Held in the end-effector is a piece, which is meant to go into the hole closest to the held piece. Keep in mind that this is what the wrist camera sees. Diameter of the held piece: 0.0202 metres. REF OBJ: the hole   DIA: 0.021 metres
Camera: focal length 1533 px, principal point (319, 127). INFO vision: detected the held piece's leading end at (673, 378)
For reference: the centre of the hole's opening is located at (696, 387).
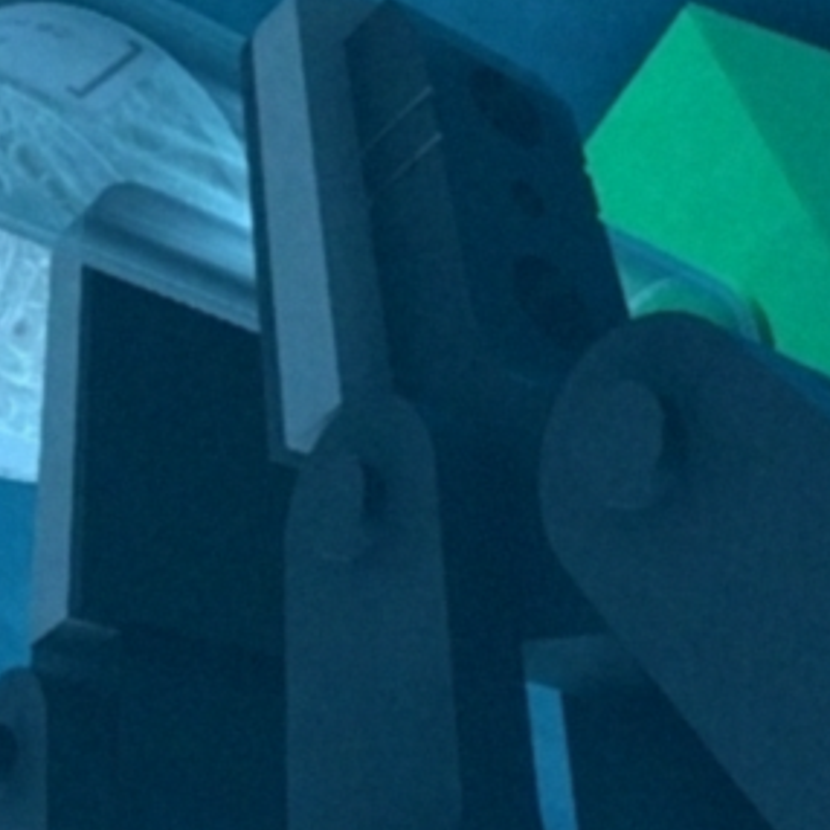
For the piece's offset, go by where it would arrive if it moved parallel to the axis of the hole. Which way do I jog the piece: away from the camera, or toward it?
toward
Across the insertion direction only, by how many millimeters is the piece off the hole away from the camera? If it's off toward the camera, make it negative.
+1 mm
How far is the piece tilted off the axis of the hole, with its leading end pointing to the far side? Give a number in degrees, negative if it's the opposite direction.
+7
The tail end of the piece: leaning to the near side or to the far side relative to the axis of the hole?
Near side
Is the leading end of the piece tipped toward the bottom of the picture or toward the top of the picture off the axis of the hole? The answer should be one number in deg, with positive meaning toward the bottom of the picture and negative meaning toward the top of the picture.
+8
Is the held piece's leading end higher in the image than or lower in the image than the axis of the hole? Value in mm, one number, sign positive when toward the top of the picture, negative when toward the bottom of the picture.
0
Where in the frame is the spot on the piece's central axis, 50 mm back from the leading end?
(225, 176)
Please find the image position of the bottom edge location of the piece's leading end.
(639, 485)
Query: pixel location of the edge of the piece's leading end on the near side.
(756, 400)
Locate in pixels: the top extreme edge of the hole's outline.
(719, 275)
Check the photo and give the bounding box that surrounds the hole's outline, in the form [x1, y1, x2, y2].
[624, 274, 777, 504]
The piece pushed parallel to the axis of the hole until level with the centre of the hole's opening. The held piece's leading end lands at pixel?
(691, 383)
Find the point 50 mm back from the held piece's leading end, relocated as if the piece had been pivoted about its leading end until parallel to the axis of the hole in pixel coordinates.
(166, 260)
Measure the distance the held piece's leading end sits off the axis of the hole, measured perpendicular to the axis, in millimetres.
1 mm
